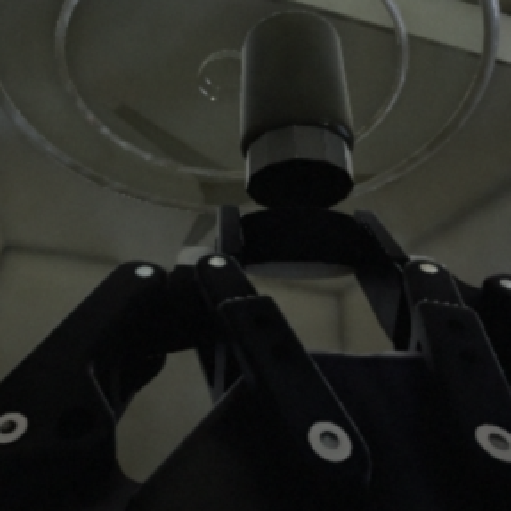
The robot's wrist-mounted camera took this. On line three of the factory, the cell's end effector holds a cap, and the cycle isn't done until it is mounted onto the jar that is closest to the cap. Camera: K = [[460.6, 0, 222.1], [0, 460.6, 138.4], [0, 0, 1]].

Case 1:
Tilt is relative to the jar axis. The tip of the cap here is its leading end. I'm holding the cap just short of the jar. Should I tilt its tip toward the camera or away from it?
Away from the camera.

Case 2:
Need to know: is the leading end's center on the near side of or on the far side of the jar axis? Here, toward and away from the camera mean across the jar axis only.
far side

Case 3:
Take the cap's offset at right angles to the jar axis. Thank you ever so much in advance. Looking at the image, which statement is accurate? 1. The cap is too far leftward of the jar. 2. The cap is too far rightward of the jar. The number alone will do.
1

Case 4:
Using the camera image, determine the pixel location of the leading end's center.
(295, 221)

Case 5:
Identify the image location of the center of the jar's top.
(299, 188)

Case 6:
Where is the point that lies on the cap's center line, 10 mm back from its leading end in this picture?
(296, 250)

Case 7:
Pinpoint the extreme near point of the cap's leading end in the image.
(293, 205)

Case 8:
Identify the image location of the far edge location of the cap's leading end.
(296, 235)

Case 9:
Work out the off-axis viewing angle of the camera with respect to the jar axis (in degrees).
59 degrees

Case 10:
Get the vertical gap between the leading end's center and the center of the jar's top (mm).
7.9 mm

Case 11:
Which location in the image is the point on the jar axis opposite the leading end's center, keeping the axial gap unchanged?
(300, 208)

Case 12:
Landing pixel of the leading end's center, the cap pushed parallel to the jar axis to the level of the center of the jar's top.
(294, 202)

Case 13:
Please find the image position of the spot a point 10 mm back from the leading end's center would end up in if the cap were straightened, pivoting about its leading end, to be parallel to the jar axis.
(296, 248)
